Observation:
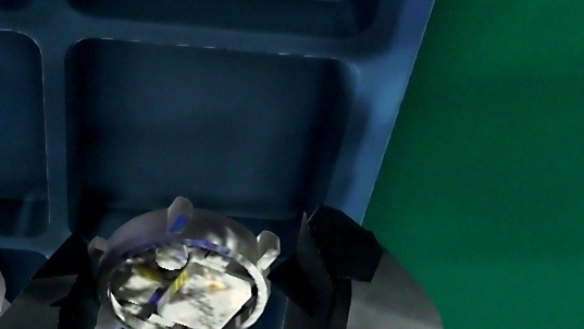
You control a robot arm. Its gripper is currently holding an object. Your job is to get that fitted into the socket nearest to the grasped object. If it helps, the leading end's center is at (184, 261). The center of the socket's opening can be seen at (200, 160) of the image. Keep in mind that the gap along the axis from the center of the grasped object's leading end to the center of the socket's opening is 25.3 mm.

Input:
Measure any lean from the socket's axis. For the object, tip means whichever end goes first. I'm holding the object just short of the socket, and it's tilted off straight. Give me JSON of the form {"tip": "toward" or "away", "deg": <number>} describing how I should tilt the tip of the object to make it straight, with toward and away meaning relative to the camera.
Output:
{"tip": "away", "deg": 2}
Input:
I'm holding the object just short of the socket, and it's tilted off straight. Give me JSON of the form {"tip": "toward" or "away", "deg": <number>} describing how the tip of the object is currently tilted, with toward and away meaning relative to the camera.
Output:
{"tip": "toward", "deg": 2}
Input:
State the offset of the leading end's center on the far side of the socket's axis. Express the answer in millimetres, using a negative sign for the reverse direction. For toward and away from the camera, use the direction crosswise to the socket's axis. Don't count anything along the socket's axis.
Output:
7.9
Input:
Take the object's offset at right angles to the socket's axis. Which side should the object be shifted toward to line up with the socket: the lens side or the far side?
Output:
the lens side
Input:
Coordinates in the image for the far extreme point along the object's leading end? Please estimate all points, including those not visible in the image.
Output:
(183, 312)
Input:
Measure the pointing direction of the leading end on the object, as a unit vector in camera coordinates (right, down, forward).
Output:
[0.03, -0.69, 0.73]
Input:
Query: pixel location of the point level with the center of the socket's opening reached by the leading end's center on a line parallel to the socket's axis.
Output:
(186, 185)
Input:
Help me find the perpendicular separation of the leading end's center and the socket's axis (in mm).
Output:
8.5 mm
